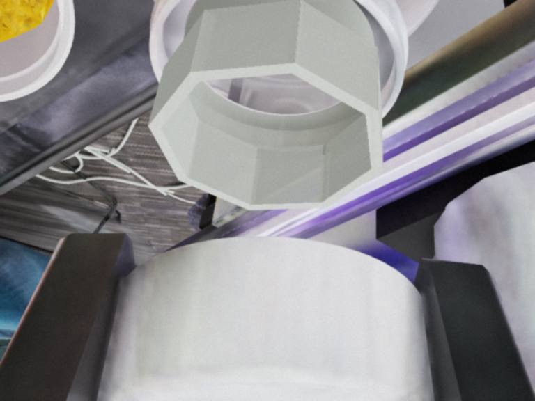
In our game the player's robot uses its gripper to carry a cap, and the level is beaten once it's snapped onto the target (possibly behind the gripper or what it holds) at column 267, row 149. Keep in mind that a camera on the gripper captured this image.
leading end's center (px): x=269, y=318
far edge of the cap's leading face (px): x=262, y=374
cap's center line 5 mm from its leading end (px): x=268, y=361
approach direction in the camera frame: [0.10, -0.83, 0.55]
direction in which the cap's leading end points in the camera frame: [0.03, -0.80, 0.60]
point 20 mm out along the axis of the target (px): x=248, y=300
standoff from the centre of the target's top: 19.0 mm

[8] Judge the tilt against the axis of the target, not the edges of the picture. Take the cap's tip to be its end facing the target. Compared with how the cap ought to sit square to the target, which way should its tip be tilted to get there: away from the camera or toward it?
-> Toward it

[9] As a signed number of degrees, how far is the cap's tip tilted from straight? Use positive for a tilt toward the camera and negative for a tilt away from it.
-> -4.0°

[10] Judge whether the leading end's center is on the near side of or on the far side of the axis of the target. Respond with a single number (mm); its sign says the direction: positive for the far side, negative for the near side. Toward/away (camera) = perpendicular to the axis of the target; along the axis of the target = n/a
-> 6.8

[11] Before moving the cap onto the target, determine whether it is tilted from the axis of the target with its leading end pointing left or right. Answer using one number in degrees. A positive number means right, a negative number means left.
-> -3.6
